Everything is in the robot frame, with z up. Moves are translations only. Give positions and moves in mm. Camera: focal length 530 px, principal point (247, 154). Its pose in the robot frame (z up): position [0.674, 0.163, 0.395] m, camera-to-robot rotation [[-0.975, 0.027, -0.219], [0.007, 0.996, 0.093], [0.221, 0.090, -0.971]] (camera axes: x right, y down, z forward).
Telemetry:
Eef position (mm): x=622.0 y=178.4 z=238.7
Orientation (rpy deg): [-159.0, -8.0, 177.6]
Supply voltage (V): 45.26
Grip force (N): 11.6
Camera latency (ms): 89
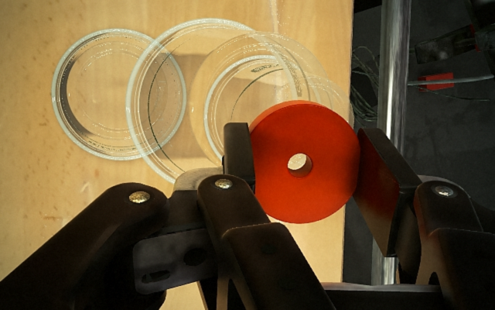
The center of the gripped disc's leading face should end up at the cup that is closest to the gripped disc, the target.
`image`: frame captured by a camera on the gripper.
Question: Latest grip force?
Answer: 11.6 N
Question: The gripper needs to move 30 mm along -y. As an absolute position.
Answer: x=622.0 y=148.4 z=238.7
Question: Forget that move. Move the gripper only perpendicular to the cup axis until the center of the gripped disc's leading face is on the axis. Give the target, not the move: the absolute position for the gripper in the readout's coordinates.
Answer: x=628.0 y=162.6 z=238.7
